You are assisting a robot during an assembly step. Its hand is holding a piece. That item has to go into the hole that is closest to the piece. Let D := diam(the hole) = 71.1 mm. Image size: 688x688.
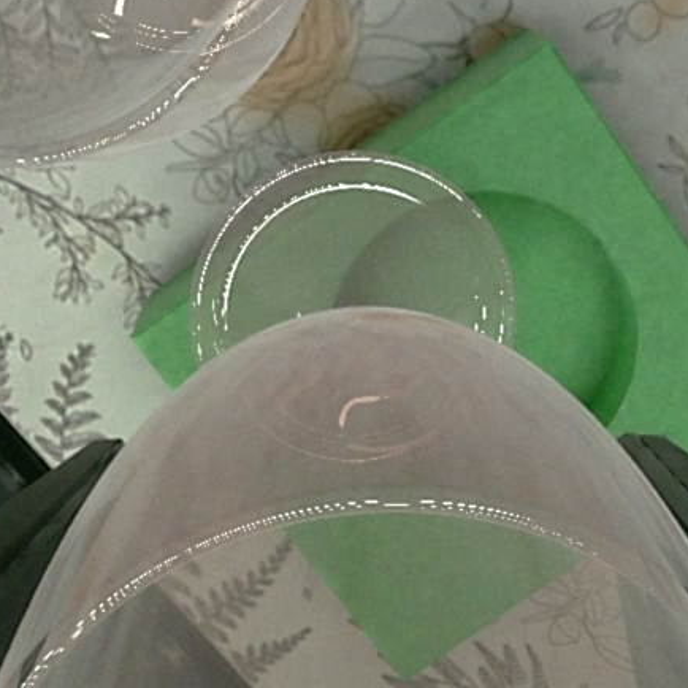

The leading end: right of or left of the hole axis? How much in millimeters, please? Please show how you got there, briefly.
Leading end at [353, 312], hole at [483, 344]
Gap along the axis ≈ 12.3 mm
Pushed straight in, it lands at [352, 297]
Its miss has a component of 116.3 px left
Scale that way ≈ 4.44 px/mm
Offset = 116.3 / 4.44 = 26.2 mm
Answer: 26.2 mm left

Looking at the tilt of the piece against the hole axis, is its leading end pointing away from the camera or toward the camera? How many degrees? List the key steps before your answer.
Leading end at [353, 312]
50 mm back along its center line: [356, 360]
If it were straight, that would be at [359, 392]
The difference has a component of 31.3 px toward the camera
At about 5.38 px/mm, that's 31.3 / 5.38 = 5.8 mm
Its tail end leans asin(5.8 / 50) = 7° that way, so its leading end points away from the camera
Answer: 7° away

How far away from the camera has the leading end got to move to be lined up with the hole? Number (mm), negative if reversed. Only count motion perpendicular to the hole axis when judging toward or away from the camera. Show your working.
Leading end at [353, 312], hole at [483, 344]
Gap along the axis ≈ 12.3 mm
Pushed straight in, it lands at [352, 297]
Its miss has a component of 77.1 px toward the camera
Scale that way ≈ 4.26 px/mm
Offset = 77.1 / 4.26 = 18.1 mm
Answer: 18.1

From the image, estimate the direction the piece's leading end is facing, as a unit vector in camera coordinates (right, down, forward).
[-0.05, -0.07, 1.00]

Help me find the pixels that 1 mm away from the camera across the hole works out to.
4.2
